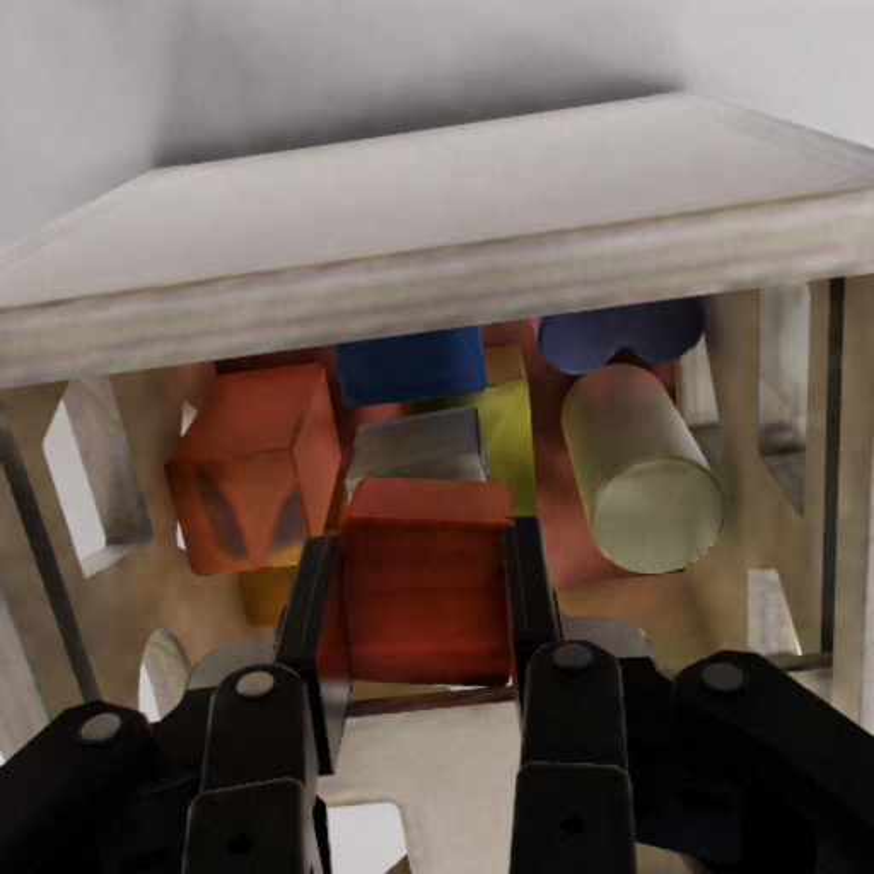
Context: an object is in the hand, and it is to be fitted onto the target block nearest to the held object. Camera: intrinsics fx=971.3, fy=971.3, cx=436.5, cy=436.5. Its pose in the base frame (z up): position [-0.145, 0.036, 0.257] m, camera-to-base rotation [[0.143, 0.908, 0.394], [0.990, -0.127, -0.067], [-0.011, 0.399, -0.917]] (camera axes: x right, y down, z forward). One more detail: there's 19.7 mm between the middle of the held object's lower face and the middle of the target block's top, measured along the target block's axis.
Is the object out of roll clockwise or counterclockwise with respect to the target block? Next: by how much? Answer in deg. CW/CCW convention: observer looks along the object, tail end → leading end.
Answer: 13.2° clockwise
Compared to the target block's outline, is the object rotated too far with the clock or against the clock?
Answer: with
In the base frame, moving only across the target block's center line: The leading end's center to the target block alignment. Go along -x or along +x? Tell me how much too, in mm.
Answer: 0.4 mm -x
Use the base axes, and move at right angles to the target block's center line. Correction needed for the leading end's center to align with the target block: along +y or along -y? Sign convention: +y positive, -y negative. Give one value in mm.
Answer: -2.9
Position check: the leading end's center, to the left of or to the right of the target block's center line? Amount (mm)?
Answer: 2.9 mm right
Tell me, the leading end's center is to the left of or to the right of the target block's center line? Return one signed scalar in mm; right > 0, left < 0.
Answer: 2.9
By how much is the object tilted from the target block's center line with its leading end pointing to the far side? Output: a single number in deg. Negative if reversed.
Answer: 11.7
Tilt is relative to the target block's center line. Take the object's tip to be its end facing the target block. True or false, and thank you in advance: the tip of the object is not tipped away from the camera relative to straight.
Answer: False
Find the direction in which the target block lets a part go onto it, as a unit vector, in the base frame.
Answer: [0.00, 0.00, -1.00]
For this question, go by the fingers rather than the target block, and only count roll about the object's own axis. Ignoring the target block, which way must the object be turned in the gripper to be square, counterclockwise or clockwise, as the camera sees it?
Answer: It must be turned counterclockwise in the gripper.
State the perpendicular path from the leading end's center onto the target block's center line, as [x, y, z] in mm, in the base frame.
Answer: [-0.4, -2.9, 0.0]
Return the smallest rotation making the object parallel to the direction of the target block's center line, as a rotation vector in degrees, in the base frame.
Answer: [1, 12, 0]
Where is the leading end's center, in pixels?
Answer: (431, 550)
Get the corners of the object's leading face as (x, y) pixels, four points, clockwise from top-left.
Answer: (358, 475), (510, 481), (503, 623), (355, 617)
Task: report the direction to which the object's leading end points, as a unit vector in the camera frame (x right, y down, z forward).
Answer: [0.03, -0.20, 0.98]
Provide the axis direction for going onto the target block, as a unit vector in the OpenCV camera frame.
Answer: [0.01, -0.40, 0.92]
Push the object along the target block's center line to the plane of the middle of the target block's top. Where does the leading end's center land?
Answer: (433, 503)
